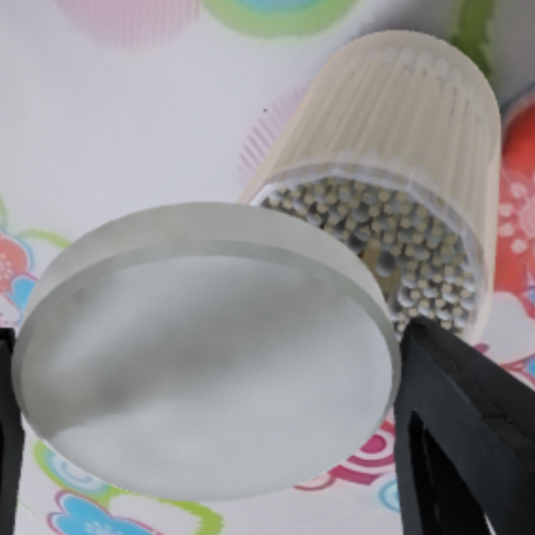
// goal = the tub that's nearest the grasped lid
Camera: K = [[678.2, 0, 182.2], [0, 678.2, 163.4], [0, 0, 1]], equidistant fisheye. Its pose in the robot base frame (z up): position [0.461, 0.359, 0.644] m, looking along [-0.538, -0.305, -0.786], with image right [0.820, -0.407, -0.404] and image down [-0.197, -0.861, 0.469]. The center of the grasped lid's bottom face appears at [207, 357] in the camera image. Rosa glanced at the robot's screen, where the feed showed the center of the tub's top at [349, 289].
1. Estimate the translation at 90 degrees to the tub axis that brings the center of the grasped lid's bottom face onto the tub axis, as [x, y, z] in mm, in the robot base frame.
[10.5, -13.6, 0.0]
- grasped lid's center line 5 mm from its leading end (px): [208, 381]
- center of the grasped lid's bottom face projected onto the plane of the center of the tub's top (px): [273, 238]

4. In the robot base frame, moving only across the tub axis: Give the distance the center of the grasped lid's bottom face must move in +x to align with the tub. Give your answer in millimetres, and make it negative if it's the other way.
11
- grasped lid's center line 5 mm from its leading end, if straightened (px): [194, 380]

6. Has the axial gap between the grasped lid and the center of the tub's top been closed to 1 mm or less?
no

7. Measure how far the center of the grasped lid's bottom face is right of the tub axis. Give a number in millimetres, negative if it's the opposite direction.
-17

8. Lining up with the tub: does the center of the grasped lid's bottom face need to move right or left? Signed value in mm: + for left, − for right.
-17

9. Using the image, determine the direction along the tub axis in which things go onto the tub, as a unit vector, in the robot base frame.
[0.00, 0.00, -1.00]
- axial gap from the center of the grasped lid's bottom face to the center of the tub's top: 32 mm

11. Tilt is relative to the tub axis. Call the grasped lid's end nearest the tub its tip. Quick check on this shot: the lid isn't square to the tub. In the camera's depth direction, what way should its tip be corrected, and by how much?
Toward the camera, 7°

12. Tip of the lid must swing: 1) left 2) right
2

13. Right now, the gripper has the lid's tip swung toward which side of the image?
Left
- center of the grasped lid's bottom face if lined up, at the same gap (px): [301, 418]

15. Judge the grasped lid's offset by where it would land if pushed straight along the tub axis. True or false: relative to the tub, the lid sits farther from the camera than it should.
False

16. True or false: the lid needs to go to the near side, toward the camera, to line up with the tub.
False
